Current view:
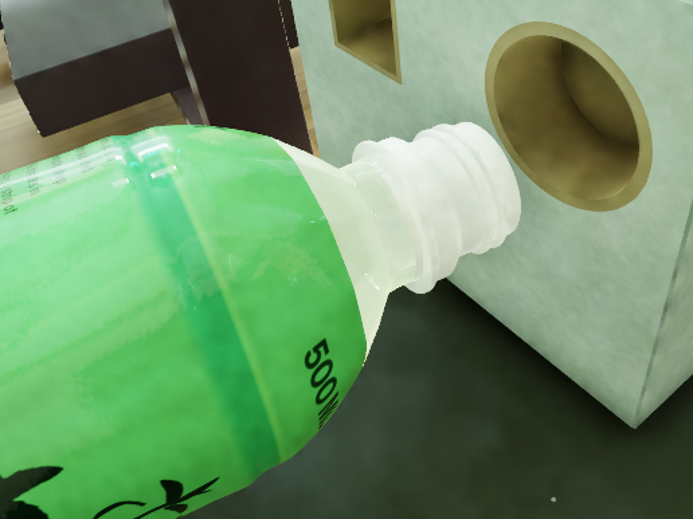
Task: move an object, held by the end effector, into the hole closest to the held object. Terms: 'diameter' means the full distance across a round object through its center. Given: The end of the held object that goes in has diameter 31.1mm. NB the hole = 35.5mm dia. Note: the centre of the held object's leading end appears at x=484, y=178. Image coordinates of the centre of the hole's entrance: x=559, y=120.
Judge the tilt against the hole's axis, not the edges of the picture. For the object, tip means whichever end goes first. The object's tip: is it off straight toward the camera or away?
Toward, by 6°.
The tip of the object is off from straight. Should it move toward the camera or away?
away
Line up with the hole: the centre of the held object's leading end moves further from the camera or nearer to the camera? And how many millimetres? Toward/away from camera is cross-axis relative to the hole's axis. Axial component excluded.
nearer, 16 mm
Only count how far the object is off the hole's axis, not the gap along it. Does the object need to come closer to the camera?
Yes.
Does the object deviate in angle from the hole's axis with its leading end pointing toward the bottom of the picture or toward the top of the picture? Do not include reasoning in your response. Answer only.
down
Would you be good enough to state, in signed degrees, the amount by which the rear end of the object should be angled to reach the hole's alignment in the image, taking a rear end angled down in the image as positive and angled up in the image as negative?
+9°
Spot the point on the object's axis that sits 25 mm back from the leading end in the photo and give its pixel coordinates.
x=379, y=222
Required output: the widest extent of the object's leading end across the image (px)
121 px
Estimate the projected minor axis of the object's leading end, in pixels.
55 px
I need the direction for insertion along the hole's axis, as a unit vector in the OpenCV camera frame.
[0.79, -0.47, 0.40]
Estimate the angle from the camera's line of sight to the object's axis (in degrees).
63°
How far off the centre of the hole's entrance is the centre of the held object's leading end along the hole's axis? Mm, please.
12 mm
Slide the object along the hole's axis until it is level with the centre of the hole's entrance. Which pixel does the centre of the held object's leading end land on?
x=523, y=152
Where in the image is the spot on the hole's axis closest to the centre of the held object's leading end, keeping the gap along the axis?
x=518, y=147
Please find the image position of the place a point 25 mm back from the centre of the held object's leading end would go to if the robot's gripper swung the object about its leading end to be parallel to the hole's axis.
x=393, y=237
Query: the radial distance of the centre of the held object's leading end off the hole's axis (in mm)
16 mm
